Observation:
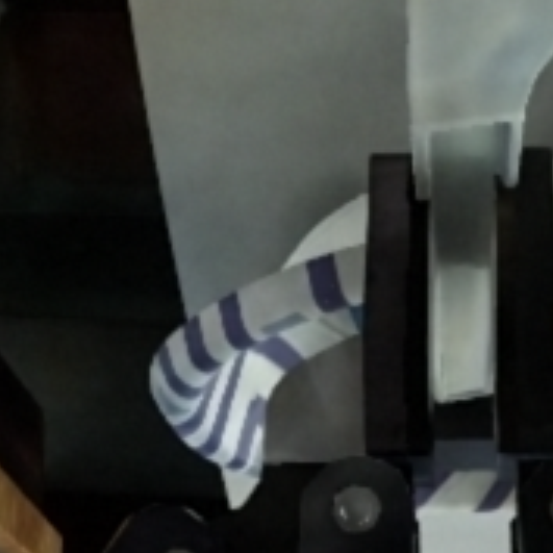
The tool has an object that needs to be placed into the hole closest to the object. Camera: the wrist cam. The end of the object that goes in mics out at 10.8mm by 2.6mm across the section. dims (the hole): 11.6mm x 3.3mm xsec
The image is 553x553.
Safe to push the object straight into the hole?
Not yet. Roll the object 9.5° clockwise, as seen from its back end. Move the object 1.6 mm away from the camera. Then push it straight in.

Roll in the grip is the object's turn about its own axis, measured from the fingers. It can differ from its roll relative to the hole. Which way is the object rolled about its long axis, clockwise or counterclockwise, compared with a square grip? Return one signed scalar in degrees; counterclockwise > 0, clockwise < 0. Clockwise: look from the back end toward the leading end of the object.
9.3
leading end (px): (464, 393)
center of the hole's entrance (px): (464, 397)
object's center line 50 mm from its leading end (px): (463, 235)
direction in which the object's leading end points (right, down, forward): [-0.01, 0.46, 0.89]
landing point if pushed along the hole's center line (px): (465, 405)
